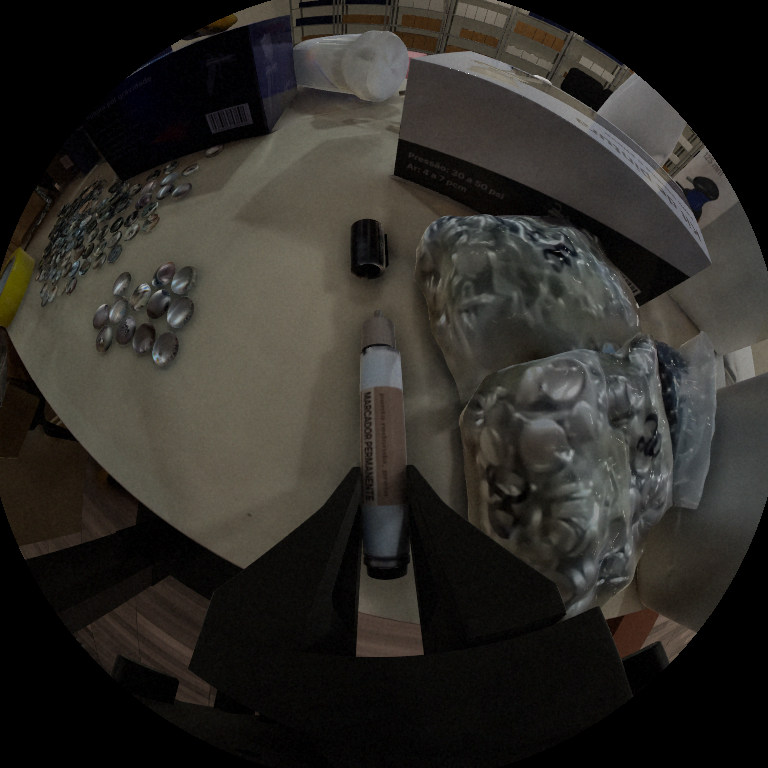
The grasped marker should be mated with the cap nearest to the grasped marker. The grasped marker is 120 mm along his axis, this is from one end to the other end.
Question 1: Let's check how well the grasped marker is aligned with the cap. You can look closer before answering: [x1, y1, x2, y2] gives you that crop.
[270, 230, 450, 410]
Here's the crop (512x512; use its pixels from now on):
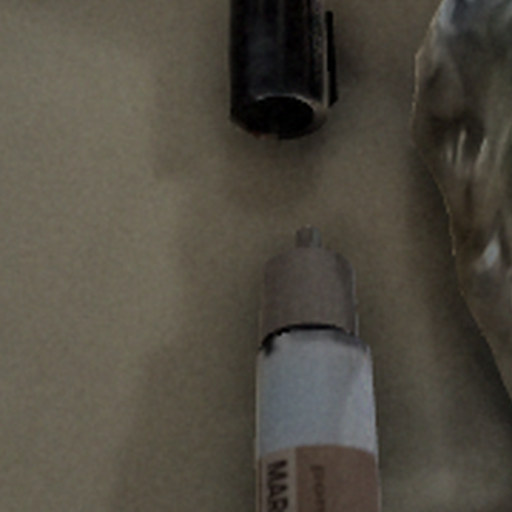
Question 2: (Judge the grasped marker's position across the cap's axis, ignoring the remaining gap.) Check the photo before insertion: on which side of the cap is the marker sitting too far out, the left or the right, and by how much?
The right, 4.8 mm
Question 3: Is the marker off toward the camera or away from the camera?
toward the camera
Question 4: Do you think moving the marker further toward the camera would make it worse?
Yes
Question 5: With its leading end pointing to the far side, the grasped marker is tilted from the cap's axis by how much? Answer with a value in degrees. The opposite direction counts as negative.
10
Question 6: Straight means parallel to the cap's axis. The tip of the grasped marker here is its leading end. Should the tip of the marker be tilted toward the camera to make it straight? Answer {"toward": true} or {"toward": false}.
{"toward": true}
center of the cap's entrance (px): [278, 116]
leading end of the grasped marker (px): [307, 228]
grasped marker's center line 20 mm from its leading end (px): [309, 327]
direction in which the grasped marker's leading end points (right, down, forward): [-0.03, -0.94, 0.35]
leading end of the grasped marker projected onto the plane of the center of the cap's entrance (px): [303, 105]
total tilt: 10°
